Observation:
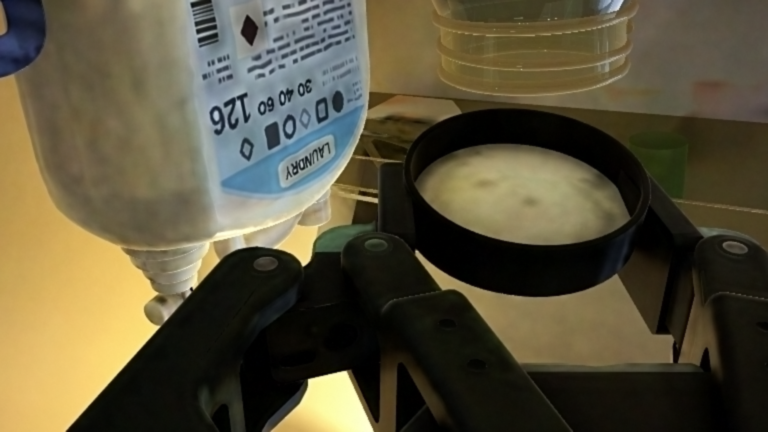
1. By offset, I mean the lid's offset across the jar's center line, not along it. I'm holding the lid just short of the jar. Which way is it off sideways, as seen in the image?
Left.
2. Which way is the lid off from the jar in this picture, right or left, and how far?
Left, 1 mm
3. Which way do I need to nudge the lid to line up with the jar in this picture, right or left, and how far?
Right, 1 mm
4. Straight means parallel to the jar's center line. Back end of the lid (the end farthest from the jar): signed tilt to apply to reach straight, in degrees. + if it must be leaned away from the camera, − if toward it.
-13°
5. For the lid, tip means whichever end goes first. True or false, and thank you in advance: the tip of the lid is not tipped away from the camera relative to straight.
True
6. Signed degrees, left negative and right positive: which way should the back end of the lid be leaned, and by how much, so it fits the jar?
+9°
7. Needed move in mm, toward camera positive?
-27 mm
